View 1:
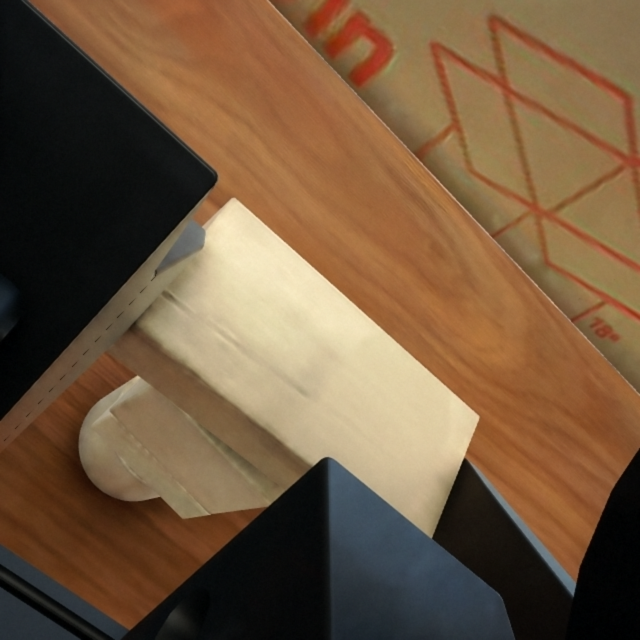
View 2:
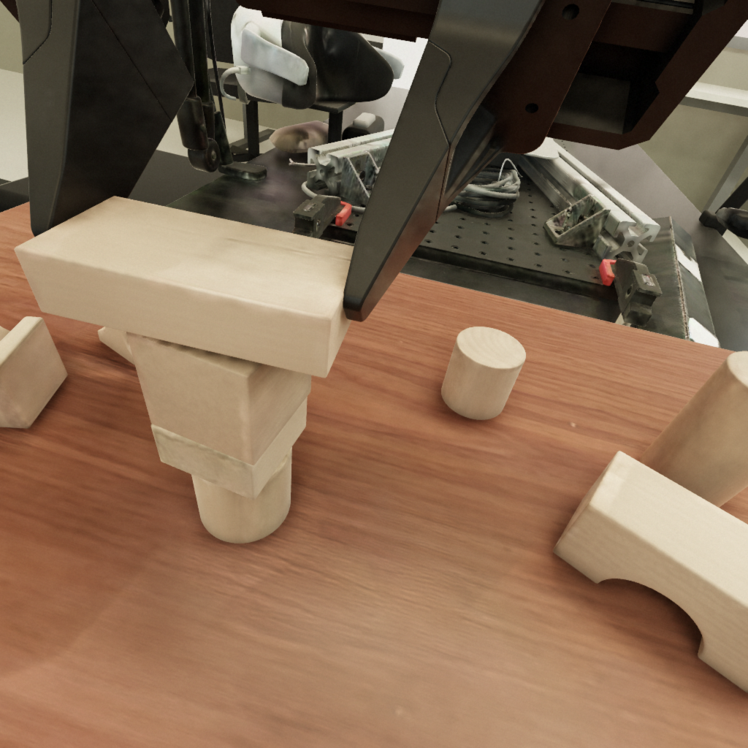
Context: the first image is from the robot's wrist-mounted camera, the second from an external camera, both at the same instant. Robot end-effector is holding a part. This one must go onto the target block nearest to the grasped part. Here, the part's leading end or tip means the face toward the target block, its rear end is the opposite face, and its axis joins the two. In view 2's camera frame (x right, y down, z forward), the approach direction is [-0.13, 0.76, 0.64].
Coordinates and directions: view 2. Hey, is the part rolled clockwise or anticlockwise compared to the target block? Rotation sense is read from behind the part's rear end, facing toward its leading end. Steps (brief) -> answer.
Across its leading end, its midline runs from [89, 278] to [345, 336]
Matched to the target block, that would run from [102, 270] to [338, 348]
So it's rolled about 8° anticlockwise
So: Anticlockwise
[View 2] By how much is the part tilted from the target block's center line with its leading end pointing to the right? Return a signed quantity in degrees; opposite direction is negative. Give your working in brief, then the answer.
Leading end at [214, 307]
10 mm back along its center line: [208, 266]
If it were straight, that would be at [209, 266]
The difference has a component of 0.5 px to the left
At about 5.09 px/mm, that's 0.5 / 5.09 = 0.1 mm
Its rear end leans asin(0.1 / 10) = 1° that way, so its leading end points to the right
So: +1
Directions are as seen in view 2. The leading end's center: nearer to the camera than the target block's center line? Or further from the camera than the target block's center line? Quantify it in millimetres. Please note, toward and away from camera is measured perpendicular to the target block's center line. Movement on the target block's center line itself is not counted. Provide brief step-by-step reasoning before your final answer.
View 2: leading end at [214, 307], target block at [228, 318]
View 1: leading end at [286, 394], target block at [267, 388]
Let g be the gap along the axis, d the offset away from view 2's camera, and s the offset to the right in view 2
s ≈ -2.7 mm
In view 2 it looks 2.6 mm out along the axis: 0.83 g + 0.56 d + 0.01 s = 2.6
In view 1 it looks 2.4 mm across the axis (down is positive): 0.88 d - 0.48 s = 2.4
Solving: g = 2.3 mm, d = 1.3 mm
So: Further, 1.3 mm
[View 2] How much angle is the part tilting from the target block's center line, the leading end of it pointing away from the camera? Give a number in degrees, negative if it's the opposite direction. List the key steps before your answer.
Leading end at [214, 307]
10 mm back along its center line: [208, 266]
If it were straight, that would be at [209, 266]
The difference has a component of 0.4 px nearer to the camera
At about 2.31 px/mm, that's 0.4 / 2.31 = 0.2 mm
Its rear end leans asin(0.2 / 10) = 1° that way, so its leading end points further from the camera
So: +1
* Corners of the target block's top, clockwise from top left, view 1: [259, 276], [364, 391], [276, 509], [154, 384]
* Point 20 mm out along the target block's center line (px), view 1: [326, 363]
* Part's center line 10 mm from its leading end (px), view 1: [316, 382]
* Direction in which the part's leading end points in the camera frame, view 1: [-0.53, 0.28, 0.80]
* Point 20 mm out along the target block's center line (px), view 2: [219, 233]
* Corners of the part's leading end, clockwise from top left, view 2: [40, 312], [128, 251], [360, 302], [326, 379]
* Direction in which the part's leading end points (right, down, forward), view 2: [-0.12, 0.74, 0.66]
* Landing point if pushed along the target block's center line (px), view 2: [215, 315]
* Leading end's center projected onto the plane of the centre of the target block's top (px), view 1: [280, 397]
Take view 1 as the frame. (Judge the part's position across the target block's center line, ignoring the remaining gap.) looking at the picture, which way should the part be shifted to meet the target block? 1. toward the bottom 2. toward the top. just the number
2
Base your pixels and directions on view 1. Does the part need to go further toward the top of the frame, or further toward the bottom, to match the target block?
Further toward the top
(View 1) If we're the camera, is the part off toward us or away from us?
away from us
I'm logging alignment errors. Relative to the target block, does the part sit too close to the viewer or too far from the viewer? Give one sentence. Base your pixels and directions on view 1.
It sits too far from the viewer.
